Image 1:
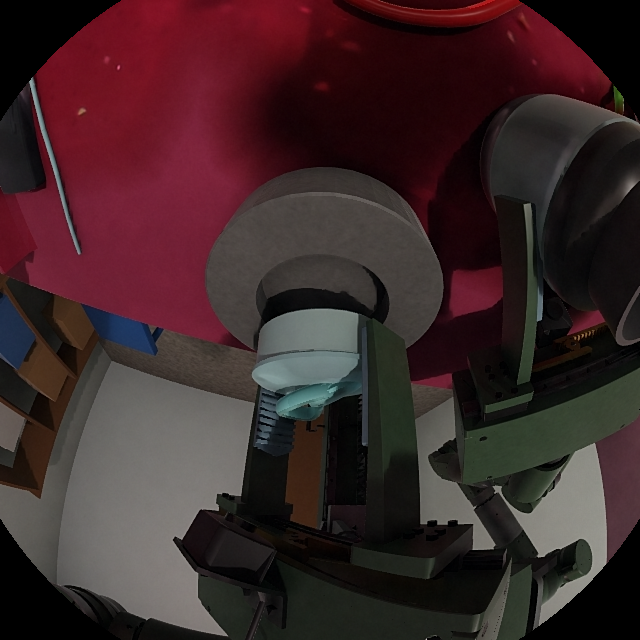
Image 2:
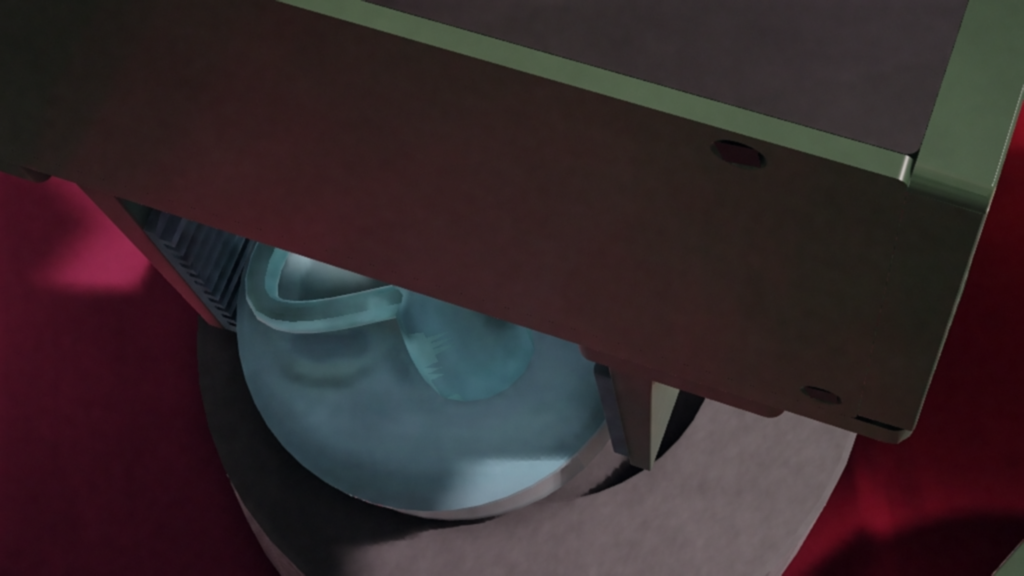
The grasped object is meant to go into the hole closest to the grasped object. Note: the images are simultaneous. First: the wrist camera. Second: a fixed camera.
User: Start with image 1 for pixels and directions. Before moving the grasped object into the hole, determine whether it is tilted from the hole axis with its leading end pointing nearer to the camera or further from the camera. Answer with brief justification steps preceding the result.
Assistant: Leading end at (321, 339)
30 mm back along its center line: (321, 397)
If it were straight, that would be at (317, 392)
The difference has a component of 5.1 px further from the camera
At about 0.86 px/mm, that's 5.1 / 0.86 = 5.9 mm
Its tail end leans asin(5.9 / 30) = 11° that way, so its leading end points nearer to the camera
=> nearer
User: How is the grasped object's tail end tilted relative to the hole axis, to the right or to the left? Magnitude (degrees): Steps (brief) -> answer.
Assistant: Leading end at (321, 339)
30 mm back along its center line: (321, 397)
If it were straight, that would be at (317, 392)
The difference has a component of 4.6 px to the right
At about 2.17 px/mm, that's 4.6 / 2.17 = 2.1 mm
Its tail end leans asin(2.1 / 30) = 4° that way, so its leading end points to the left
=> right, 4 degrees
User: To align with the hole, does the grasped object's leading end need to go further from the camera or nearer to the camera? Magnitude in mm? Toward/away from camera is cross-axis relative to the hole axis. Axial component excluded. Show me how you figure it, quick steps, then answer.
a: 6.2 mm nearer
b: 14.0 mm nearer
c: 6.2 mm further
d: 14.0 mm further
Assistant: Image 1: leading end at (321, 339), hole at (321, 309)
Image 2: leading end at (460, 337), hole at (533, 322)
Let g be the gap along the axis, d the offset away from image 1's camera, and s the offset to the right in image 1
s ≈ 1.0 mm
In image 1 it looks 15.4 mm out along the axis: 0.74 g + 0.68 d = 15.4
In image 2 it looks -12.5 mm across the axis (right is positive): -0.92 d + 0.4 s = -12.5
Solving: g = 7.9 mm, d = 14.0 mm
=> b
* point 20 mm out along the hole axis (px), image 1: (319, 342)
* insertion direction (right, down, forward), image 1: [0.06, -0.76, 0.65]
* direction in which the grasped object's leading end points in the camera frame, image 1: [0.00, -0.87, 0.48]
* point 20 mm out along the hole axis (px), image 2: (536, 278)
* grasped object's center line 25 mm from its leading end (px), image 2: (433, 300)
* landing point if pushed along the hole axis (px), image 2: (461, 353)
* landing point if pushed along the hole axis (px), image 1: (322, 327)
